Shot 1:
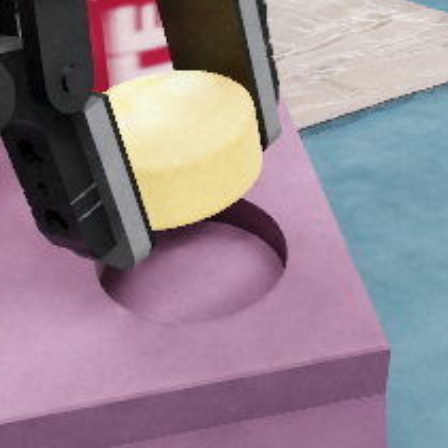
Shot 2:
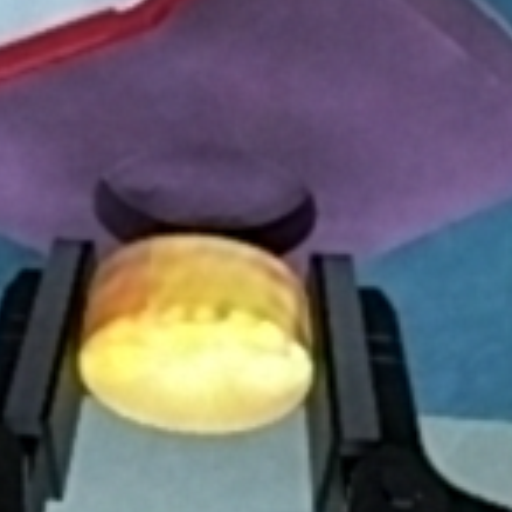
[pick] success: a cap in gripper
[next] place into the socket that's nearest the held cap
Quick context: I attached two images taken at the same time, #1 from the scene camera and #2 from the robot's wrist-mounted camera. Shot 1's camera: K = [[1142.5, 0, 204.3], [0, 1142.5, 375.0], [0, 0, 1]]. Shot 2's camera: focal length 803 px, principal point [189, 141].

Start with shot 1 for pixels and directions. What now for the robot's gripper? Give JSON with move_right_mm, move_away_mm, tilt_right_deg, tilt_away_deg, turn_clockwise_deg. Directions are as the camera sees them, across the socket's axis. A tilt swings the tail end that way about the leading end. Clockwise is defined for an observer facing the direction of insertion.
{"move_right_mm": 2.5, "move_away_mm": -2.0, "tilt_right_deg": 7, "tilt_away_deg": -7, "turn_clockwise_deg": 0}
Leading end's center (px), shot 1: [174, 181]
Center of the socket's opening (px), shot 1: [190, 253]
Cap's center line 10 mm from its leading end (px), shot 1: [165, 141]
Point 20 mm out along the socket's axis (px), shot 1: [185, 186]
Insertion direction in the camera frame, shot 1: [0.04, 0.64, 0.77]
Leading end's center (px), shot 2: [196, 298]
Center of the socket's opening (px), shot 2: [204, 213]
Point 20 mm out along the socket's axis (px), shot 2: [197, 307]
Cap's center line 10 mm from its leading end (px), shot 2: [194, 347]
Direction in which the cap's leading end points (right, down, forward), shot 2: [0.06, -0.67, 0.74]
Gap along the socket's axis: 0.020 m
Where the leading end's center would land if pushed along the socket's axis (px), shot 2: [203, 205]
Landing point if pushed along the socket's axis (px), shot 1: [179, 248]
